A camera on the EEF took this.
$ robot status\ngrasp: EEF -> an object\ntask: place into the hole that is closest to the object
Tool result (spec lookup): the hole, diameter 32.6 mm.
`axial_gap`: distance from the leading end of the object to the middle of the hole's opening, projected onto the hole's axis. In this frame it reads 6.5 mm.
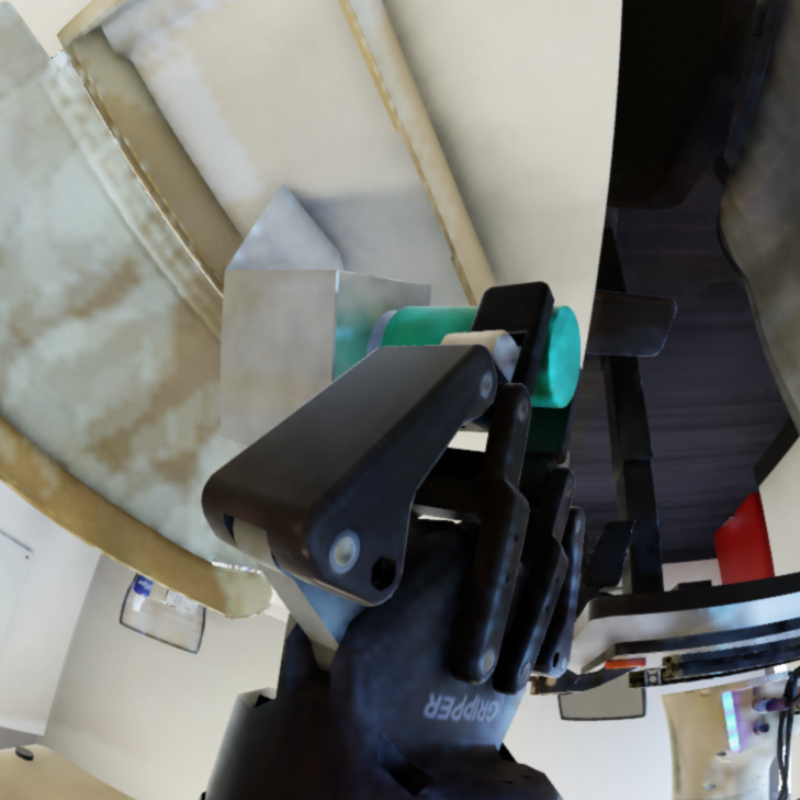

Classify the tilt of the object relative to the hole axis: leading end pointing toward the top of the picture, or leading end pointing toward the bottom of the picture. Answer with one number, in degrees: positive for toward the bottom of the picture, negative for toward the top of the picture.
1
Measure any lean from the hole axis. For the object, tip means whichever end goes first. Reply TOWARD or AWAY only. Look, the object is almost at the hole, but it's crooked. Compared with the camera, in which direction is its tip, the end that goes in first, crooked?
AWAY
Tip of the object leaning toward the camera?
No
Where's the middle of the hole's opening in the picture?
[392, 354]
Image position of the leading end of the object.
[407, 349]
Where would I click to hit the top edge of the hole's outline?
[395, 310]
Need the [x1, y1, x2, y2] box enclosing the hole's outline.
[366, 310, 414, 398]
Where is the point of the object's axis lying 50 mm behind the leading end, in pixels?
[538, 357]
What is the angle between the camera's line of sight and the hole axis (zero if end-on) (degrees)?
57°
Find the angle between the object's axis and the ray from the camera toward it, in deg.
54°
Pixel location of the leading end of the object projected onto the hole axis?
[407, 356]
